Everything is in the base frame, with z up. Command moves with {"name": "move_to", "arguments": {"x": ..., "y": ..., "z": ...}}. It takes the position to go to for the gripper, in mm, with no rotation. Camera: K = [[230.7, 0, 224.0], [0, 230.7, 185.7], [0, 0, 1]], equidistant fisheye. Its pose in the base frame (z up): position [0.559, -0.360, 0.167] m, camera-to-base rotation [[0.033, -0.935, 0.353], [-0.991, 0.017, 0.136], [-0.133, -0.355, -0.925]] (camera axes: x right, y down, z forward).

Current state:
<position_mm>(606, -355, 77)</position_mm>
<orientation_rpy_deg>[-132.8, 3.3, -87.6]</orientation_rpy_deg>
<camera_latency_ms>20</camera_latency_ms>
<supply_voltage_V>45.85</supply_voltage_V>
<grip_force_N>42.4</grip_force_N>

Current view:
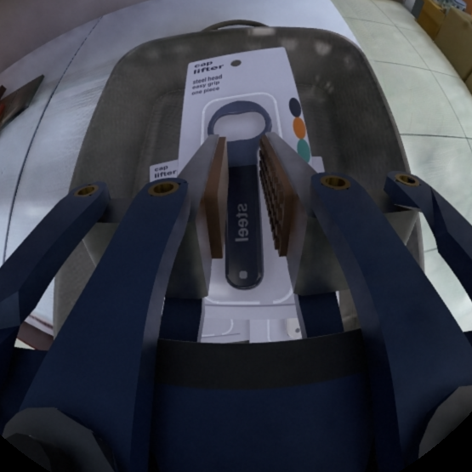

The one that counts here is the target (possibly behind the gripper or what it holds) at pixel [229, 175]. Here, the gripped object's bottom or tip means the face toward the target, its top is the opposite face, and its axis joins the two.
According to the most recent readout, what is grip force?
42.4 N
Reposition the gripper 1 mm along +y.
{"name": "move_to", "arguments": {"x": 606, "y": -354, "z": 77}}
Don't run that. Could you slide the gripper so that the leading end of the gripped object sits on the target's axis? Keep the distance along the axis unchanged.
{"name": "move_to", "arguments": {"x": 600, "y": -347, "z": 77}}
